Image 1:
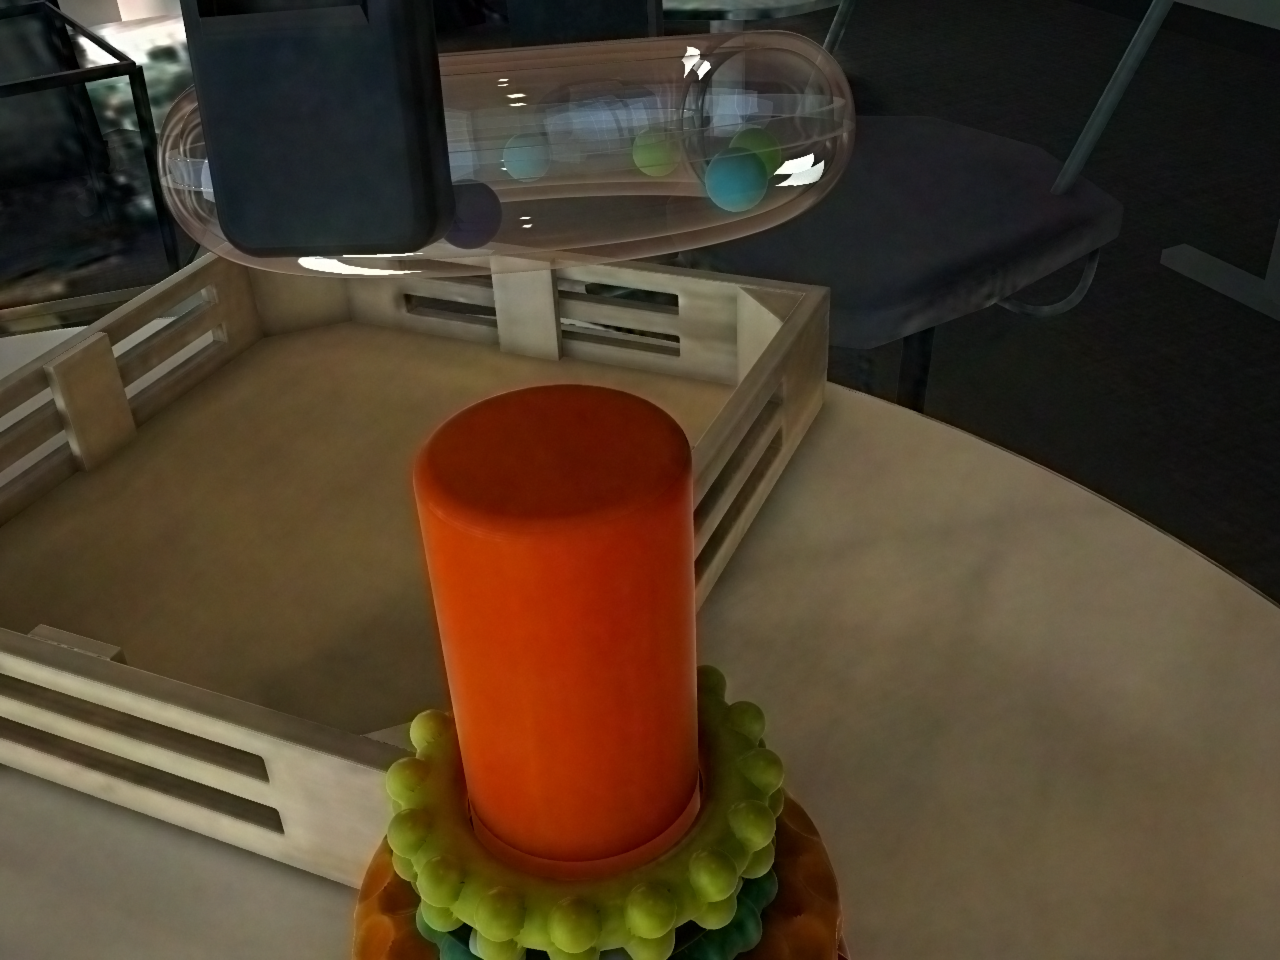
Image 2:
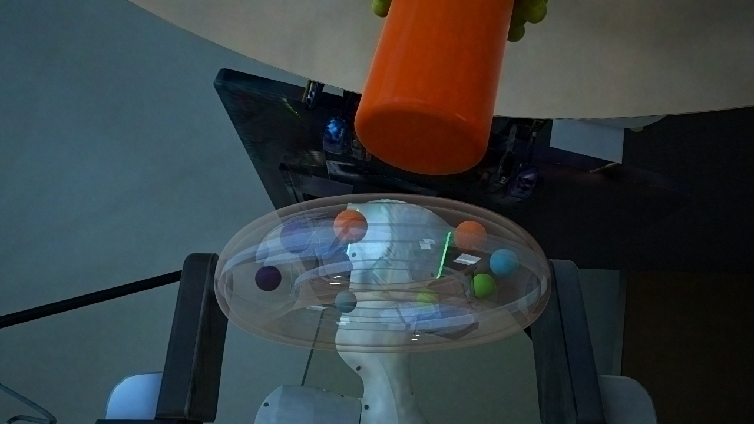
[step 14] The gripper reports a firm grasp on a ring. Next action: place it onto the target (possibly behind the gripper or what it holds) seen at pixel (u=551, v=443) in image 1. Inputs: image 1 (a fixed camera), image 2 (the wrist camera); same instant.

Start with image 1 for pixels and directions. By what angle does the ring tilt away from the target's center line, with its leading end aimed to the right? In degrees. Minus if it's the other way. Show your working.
Leading end at x=522, y=229
20 mm back along its center line: x=505, y=63
If it were straight, that would be at x=506, y=70
The difference has a component of 0.1 px to the right
At about 8.37 px/mm, that's 0.1 / 8.37 = 0.0 mm
Its back end leans asin(0.0 / 20) = 0° that way
=> 0
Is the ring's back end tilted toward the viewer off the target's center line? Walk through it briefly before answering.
If it were straight, the ring would be seen about 68° from end-on
It's seen about 82° from end-on
Its back end leans 82 - 68 = 14° away from the viewer, so its leading end points toward the viewer
=> No
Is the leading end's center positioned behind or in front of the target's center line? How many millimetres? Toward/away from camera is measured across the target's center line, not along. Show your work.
Image 1: leading end at x=522, y=229, target at x=551, y=443
Image 2: leading end at x=382, y=251, target at x=416, y=147
Let g be the gap along the axis, d the offset away from image 1's camera, and s the offset to the right in image 1
s ≈ -1.0 mm
In image 1 it looks 27.4 mm out along the axis: 0.85 g + 0.53 d = 27.4
In image 2 it looks -2.3 mm across the axis (right is positive): 0.93 d + 0.36 s = -2.3
Solving: g = 33.5 mm, d = -2.1 mm
=> 2.1 mm in front
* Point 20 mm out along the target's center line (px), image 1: x=538, y=316
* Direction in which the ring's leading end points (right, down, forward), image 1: [0.07, 0.94, 0.32]
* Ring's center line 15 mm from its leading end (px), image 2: x=382, y=305
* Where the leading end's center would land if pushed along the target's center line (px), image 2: x=409, y=145
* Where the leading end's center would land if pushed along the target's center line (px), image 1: x=544, y=452
